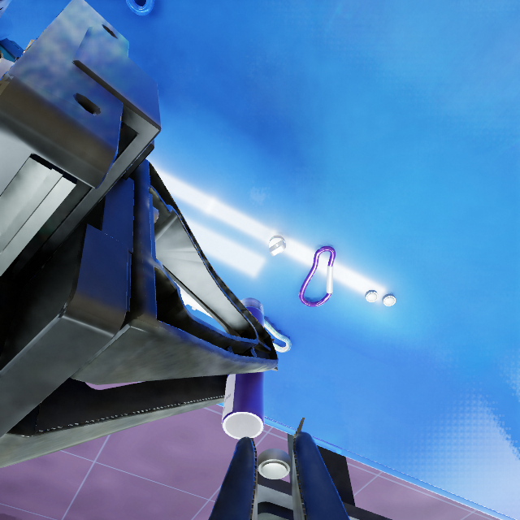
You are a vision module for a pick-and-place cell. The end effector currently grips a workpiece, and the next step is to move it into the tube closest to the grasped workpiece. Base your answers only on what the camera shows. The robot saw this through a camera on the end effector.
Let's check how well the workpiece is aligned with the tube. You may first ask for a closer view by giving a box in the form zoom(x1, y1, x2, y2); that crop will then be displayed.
zoom(210, 350, 370, 510)
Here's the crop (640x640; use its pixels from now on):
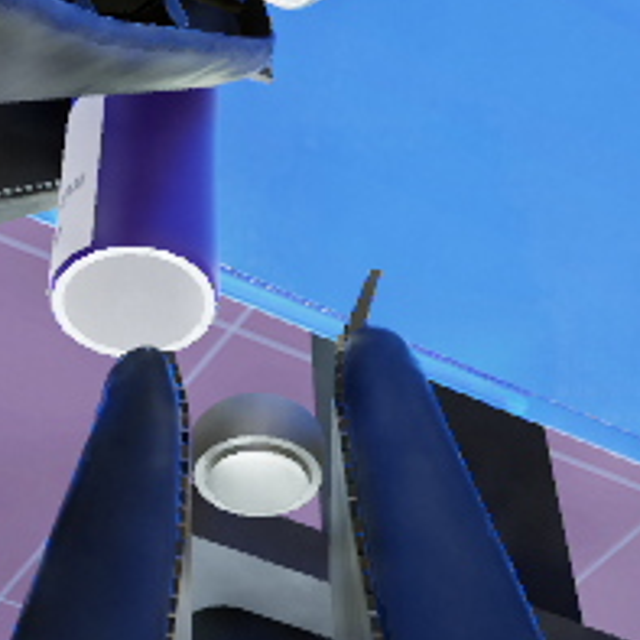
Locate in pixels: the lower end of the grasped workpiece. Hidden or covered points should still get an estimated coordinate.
[257, 433]
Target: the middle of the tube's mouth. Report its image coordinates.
[133, 302]
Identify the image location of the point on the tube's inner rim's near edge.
[133, 252]
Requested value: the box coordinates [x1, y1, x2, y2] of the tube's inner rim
[62, 253, 204, 349]
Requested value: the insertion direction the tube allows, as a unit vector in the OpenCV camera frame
[0.02, -0.47, 0.88]
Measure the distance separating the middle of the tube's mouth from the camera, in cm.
12.1 cm
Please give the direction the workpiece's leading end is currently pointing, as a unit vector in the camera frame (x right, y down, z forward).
[0.02, -0.46, 0.89]
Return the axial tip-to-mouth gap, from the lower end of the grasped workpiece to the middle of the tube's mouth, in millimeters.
13
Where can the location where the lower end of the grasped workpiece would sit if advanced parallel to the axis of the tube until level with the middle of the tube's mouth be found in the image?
[254, 273]
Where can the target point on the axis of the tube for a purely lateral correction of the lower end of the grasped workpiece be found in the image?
[122, 462]
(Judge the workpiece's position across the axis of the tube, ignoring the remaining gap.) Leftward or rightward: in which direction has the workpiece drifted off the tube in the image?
Rightward
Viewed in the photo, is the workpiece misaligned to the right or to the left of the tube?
Right
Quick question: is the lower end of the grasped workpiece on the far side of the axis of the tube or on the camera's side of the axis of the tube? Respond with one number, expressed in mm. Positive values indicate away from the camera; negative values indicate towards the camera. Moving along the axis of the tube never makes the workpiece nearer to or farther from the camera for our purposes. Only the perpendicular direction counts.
-4
